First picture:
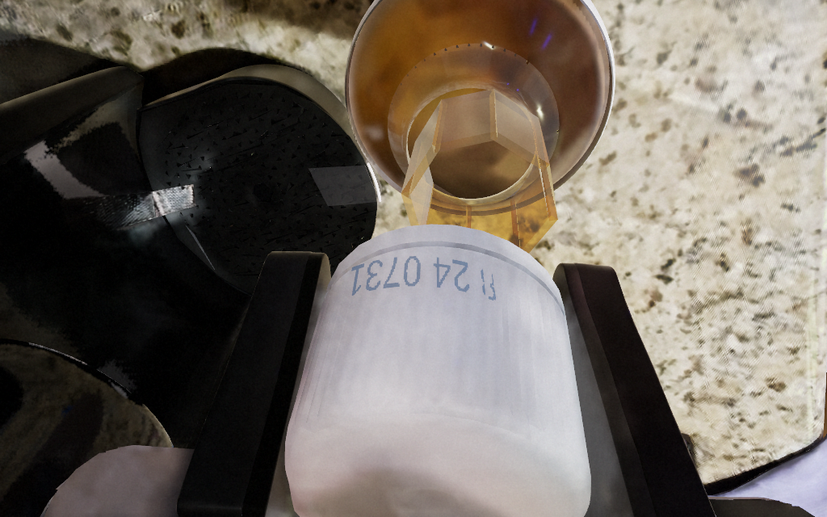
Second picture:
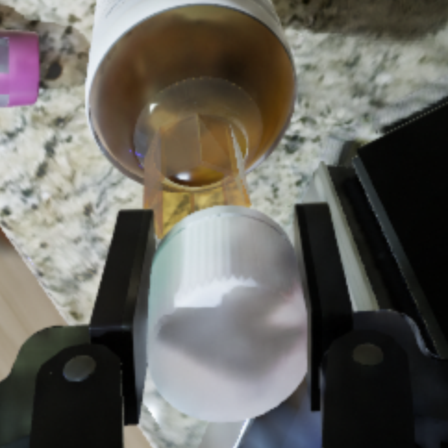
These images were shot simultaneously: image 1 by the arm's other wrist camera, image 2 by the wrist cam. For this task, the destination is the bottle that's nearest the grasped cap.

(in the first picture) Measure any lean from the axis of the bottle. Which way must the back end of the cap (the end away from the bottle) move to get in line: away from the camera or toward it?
Toward it
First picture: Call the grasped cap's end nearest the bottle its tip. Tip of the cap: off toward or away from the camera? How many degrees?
Toward, 7°
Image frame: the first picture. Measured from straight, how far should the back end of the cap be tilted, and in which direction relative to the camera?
7°, toward the camera
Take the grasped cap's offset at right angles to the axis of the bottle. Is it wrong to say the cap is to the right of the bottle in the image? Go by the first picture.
Yes
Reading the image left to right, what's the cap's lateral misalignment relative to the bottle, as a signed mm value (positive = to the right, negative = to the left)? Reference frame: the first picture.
-4.1 mm
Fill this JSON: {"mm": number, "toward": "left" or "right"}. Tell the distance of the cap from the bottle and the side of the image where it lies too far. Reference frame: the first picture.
{"mm": 4.1, "toward": "left"}
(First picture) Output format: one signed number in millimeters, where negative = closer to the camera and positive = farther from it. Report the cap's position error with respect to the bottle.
2.9
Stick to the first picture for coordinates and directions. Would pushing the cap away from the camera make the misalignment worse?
Yes
